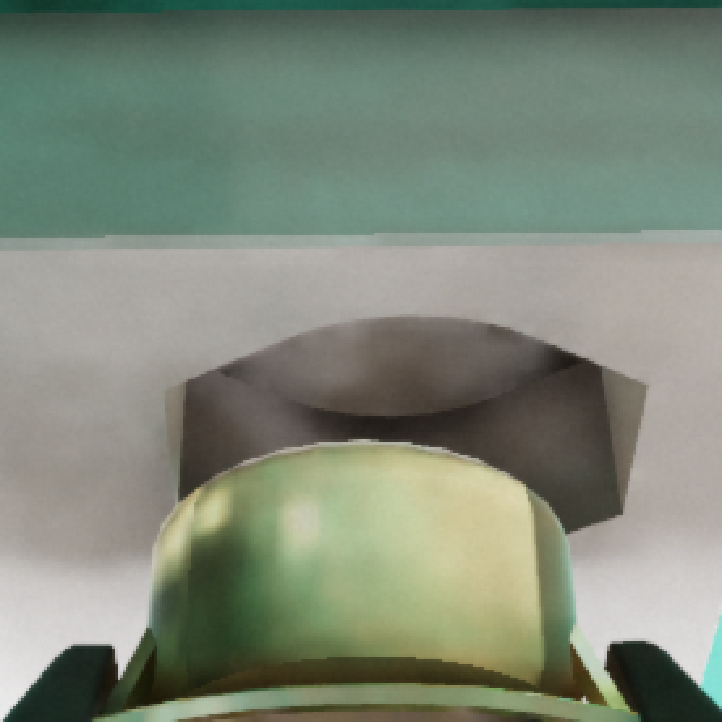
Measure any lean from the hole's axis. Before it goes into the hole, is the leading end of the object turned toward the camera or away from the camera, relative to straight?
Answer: toward

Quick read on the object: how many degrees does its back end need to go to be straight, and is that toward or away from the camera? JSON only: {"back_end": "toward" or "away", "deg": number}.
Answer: {"back_end": "toward", "deg": 5}

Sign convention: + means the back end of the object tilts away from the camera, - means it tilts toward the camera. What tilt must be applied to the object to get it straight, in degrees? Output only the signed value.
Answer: -5

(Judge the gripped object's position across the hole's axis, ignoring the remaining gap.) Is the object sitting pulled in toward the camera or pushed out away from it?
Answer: Pushed out away from the camera, 2 mm.

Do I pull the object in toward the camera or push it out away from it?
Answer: Pull it in toward the camera, 2 mm.

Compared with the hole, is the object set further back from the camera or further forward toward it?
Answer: Further back

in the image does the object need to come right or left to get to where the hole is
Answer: right

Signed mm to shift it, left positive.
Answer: -3 mm

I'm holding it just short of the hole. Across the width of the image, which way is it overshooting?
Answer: To the left.
